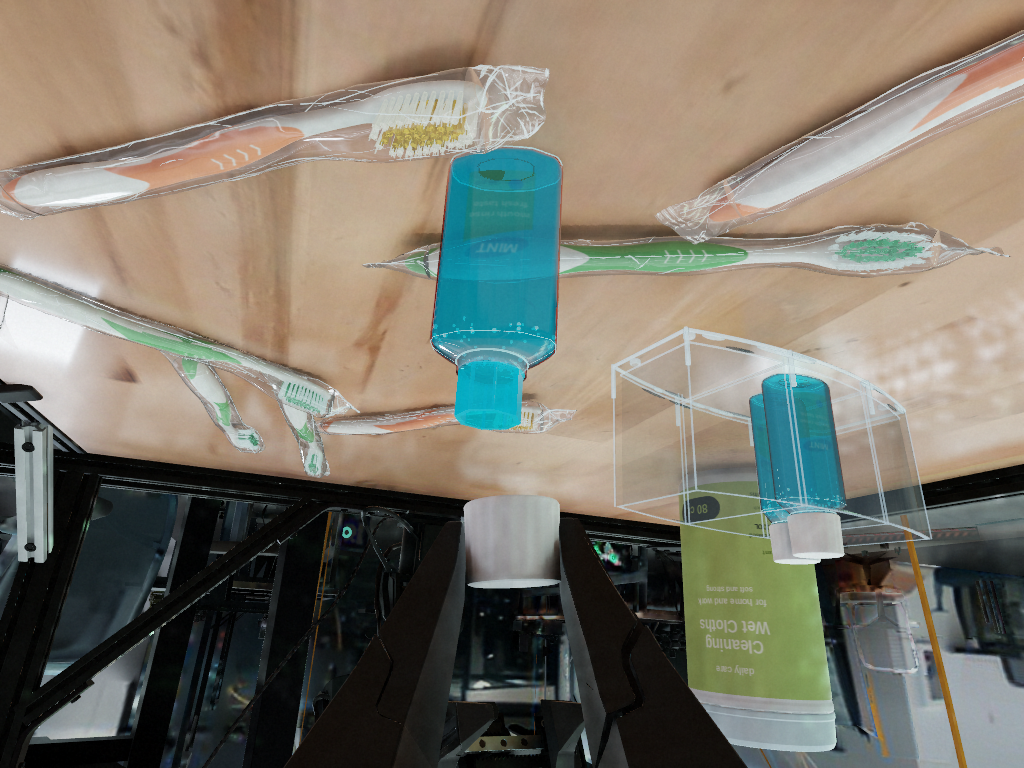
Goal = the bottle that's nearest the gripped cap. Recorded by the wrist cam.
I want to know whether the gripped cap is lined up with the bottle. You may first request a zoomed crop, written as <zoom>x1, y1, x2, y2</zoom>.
<zoom>370, 320, 710, 660</zoom>
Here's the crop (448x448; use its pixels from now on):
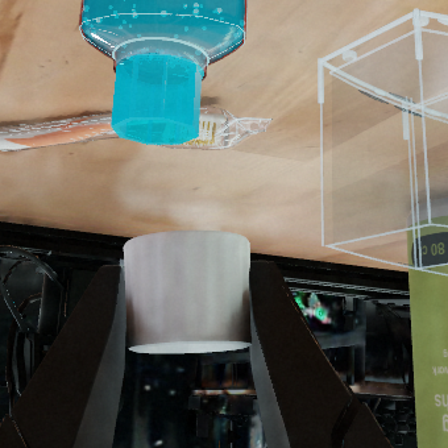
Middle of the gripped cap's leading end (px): (186, 243)
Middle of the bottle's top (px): (154, 131)
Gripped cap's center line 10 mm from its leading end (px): (188, 299)
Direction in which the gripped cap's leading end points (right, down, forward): [-0.04, -0.92, 0.39]
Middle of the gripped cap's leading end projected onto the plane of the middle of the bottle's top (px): (193, 121)
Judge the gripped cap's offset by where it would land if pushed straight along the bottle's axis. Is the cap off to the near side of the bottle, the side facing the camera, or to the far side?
near
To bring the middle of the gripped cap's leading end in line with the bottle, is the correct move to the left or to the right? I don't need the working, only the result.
Left
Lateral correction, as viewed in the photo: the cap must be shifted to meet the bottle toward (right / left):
Left
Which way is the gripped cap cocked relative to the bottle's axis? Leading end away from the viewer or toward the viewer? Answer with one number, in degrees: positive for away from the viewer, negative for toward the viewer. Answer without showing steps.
+1
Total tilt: 5 deg
